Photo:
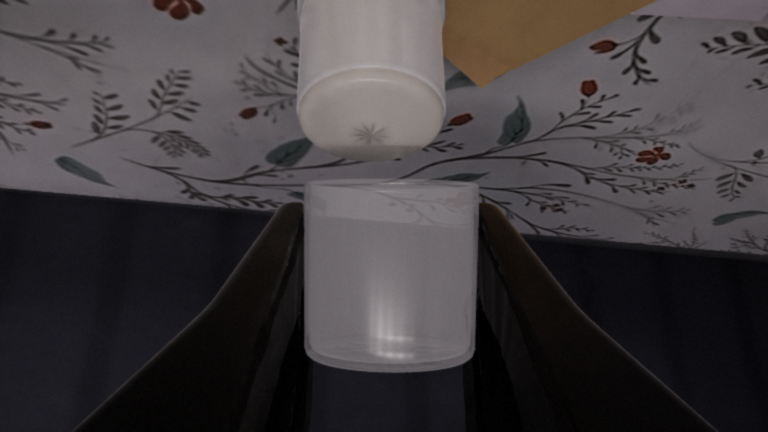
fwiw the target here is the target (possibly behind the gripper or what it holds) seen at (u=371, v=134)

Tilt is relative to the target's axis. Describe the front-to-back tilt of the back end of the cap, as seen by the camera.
Leaning away from the camera
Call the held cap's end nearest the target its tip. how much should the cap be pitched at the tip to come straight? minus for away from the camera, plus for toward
-26°
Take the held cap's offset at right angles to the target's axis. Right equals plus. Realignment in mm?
-3 mm
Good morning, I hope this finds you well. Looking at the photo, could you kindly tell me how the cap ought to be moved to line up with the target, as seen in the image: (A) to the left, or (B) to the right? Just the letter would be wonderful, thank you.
A
